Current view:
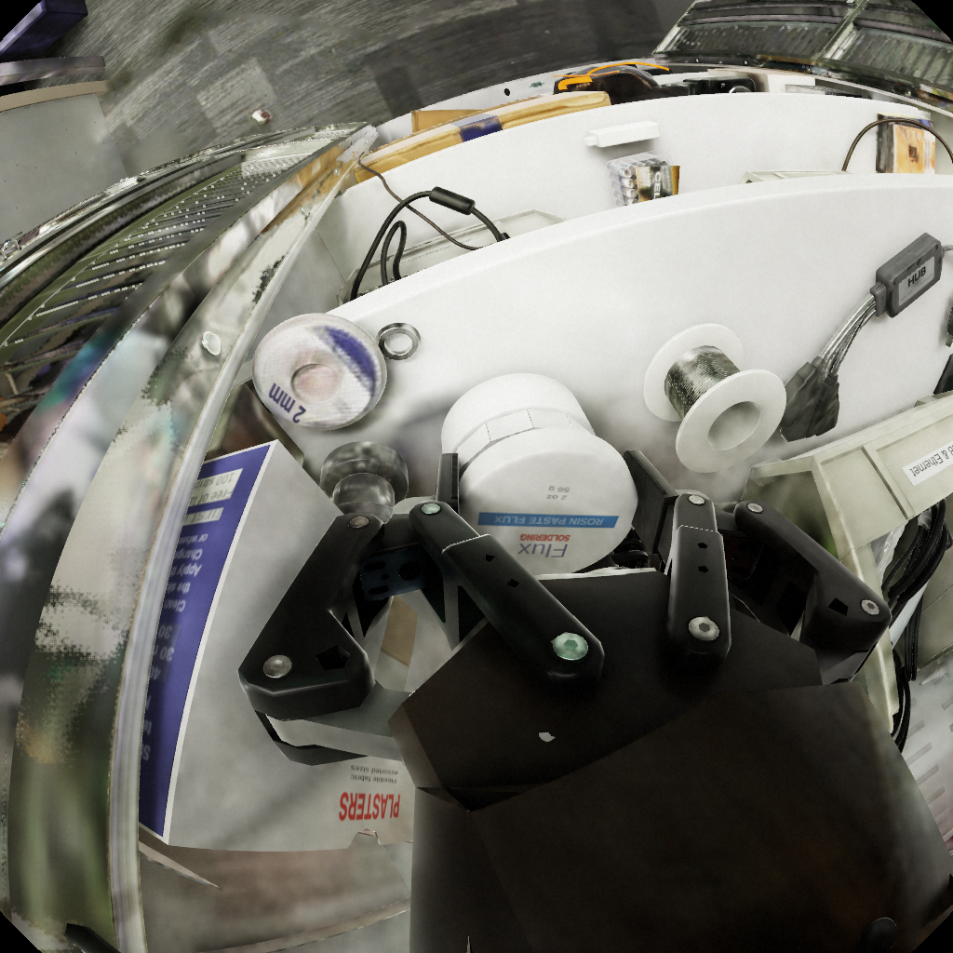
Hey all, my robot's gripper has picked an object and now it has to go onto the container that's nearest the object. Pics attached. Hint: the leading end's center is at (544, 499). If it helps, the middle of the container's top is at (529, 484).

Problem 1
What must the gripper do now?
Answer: Tilt the object's tail end 4 deg right and 9 deg to the far side, pivoting on its leading end. Move the object 3.6 mm left and 1.4 mm to the far side. Then push it straight on.
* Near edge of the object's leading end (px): (523, 429)
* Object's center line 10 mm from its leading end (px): (548, 519)
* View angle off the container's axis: 51 deg
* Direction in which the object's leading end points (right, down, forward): [-0.04, -0.65, 0.76]
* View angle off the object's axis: 45 deg
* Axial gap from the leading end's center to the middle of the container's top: 9.5 mm
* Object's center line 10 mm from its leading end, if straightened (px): (551, 521)
